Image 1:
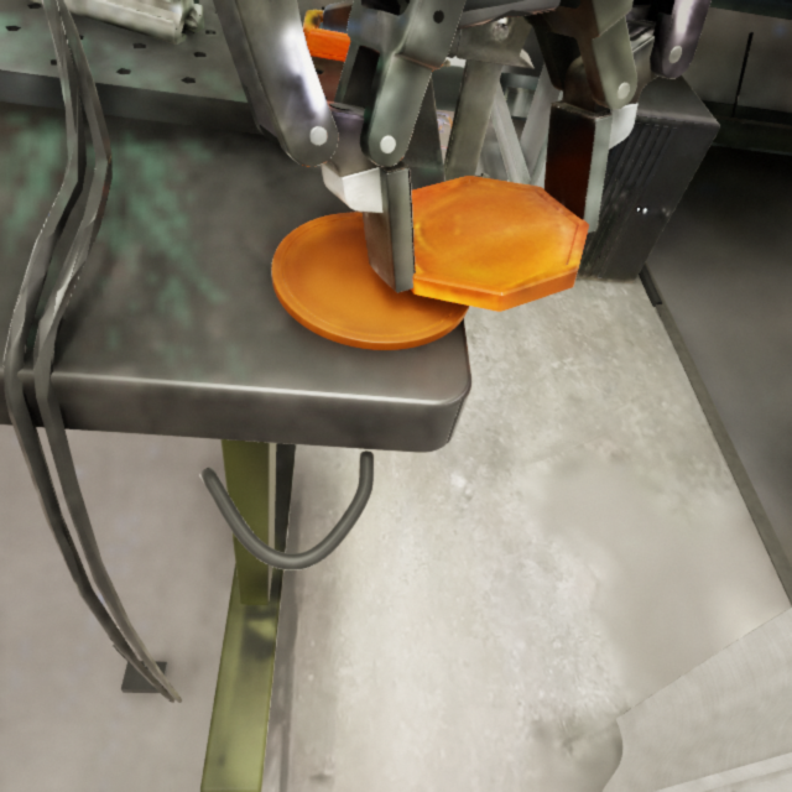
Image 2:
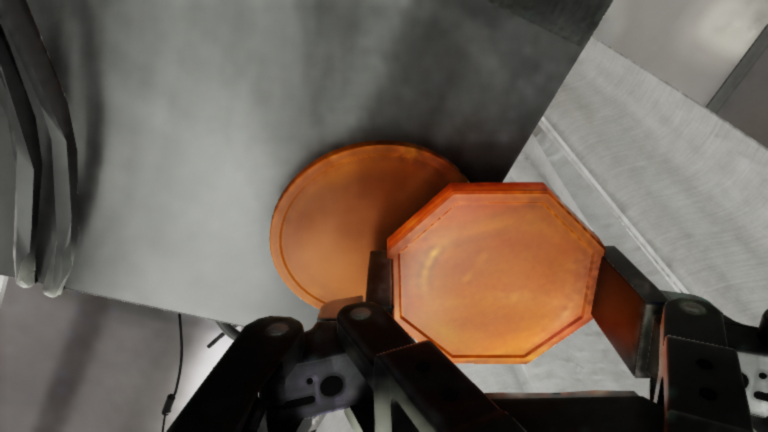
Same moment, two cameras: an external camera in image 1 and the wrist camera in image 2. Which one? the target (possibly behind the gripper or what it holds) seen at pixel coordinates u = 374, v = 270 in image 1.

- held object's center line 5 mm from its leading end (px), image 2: (492, 282)
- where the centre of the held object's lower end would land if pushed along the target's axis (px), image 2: (481, 254)
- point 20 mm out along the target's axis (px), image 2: (386, 282)
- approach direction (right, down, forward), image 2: [-0.12, -0.54, 0.83]
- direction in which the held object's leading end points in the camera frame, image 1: [0.01, 0.66, 0.75]
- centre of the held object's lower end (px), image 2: (489, 273)
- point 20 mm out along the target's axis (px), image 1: (382, 218)
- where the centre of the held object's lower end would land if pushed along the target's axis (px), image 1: (474, 269)
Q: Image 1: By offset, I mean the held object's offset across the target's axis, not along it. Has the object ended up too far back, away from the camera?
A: Yes
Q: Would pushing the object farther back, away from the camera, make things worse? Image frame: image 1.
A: Yes
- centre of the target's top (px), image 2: (378, 241)
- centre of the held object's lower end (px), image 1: (481, 246)
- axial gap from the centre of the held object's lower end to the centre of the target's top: 10 mm
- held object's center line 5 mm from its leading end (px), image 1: (483, 233)
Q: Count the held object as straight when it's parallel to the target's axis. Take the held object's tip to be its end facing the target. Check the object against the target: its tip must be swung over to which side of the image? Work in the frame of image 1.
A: Left
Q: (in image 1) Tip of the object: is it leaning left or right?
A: Right.
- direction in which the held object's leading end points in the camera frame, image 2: [0.01, -0.47, 0.88]
